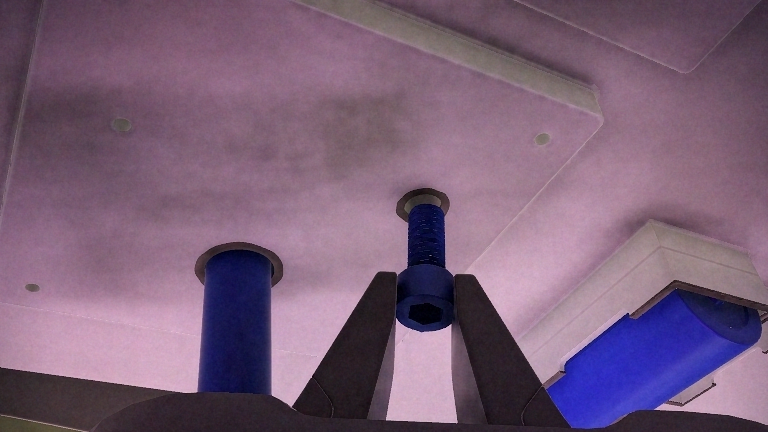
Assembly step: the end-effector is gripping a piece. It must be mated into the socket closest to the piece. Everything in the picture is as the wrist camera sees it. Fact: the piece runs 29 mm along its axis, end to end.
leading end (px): [426, 214]
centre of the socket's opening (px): [423, 207]
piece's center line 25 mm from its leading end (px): [424, 300]
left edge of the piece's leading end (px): [408, 215]
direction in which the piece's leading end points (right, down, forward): [0.06, -0.71, 0.70]
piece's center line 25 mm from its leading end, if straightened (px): [442, 304]
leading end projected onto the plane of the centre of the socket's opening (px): [424, 201]
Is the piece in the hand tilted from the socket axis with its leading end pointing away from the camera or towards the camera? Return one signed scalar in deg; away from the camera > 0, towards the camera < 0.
5
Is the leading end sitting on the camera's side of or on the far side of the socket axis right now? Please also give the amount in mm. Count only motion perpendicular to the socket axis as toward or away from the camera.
camera's side, 2 mm
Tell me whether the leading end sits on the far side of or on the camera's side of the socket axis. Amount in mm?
camera's side, 2 mm
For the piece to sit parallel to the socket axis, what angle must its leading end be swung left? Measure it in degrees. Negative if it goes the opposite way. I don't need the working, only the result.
8
